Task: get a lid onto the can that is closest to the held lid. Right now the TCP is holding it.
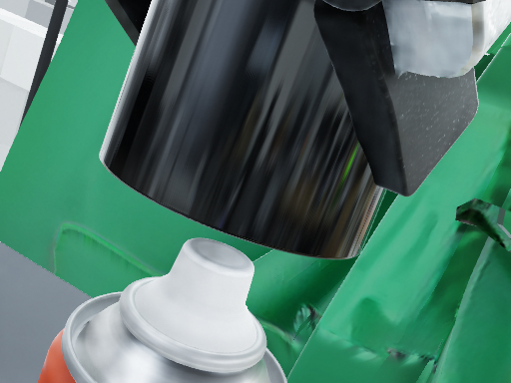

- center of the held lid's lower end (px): (233, 196)
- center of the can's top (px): (220, 253)
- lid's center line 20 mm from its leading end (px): (270, 100)
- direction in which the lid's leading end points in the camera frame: [-0.35, 0.92, 0.19]
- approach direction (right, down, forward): [-0.36, 0.91, 0.21]
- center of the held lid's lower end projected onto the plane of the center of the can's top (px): (211, 253)
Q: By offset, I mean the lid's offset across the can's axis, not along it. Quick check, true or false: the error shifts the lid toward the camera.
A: True
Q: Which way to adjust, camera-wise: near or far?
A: Far.
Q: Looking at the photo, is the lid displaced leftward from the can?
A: Yes
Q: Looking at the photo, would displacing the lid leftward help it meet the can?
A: No
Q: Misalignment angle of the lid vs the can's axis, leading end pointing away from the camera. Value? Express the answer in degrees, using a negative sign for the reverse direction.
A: -1
